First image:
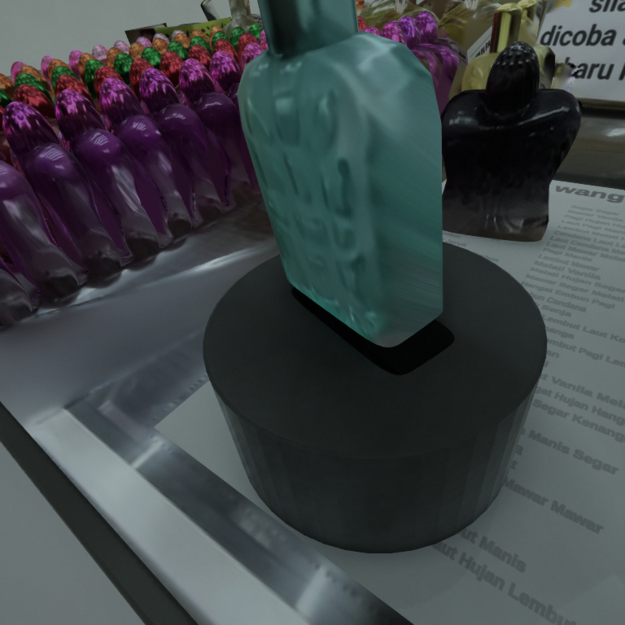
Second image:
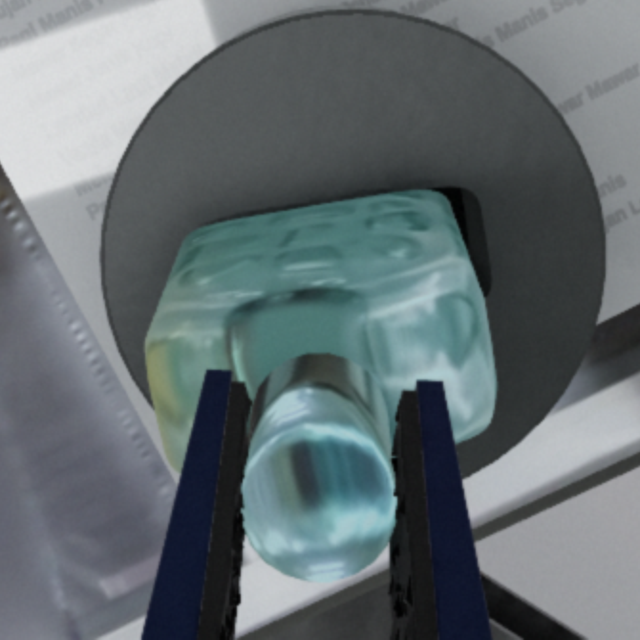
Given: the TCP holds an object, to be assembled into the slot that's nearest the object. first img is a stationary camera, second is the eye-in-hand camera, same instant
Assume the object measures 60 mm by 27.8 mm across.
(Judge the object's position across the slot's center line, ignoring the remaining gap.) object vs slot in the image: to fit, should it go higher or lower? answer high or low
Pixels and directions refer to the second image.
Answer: low
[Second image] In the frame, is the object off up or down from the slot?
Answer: up
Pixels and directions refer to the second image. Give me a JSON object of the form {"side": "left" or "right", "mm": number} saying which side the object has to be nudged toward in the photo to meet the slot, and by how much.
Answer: {"side": "right", "mm": 6.6}
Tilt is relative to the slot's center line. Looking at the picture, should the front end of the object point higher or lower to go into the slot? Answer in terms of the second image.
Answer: lower
